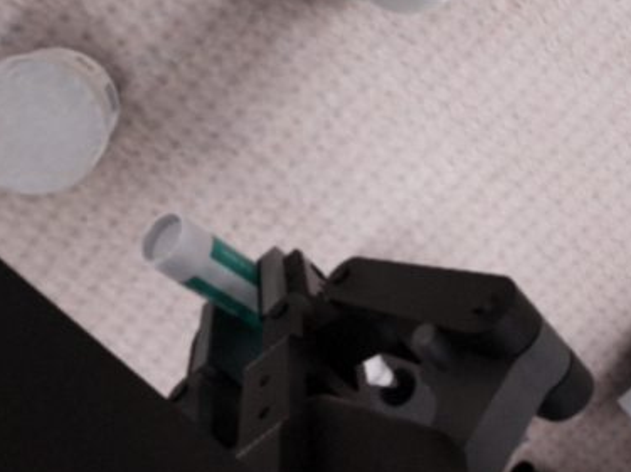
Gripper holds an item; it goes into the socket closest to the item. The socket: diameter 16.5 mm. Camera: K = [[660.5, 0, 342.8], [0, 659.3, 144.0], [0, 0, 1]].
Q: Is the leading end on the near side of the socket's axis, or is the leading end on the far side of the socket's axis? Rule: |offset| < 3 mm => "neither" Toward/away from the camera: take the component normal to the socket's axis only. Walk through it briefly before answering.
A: Leading end at (395, 383), socket at (396, 384)
Gap along the axis ≈ 2.2 mm
Pushed straight in, it lands at (397, 385)
Its miss has a component of 1.5 px to the near side
Scale that way ≈ 2.29 px/mm
Offset = 1.5 / 2.29 = 0.7 mm
Answer: neither
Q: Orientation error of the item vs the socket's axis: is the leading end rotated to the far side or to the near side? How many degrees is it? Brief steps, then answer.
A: Leading end at (395, 383)
50 mm back along its center line: (324, 339)
If it were straight, that would be at (331, 340)
The difference has a component of 6.2 px to the far side
At about 2.39 px/mm, that's 6.2 / 2.39 = 2.6 mm
Its tail end leans asin(2.6 / 50) = 3° that way, so its leading end points to the near side
Answer: Near side, 3 deg
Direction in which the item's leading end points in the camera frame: [0.53, 0.54, 0.65]
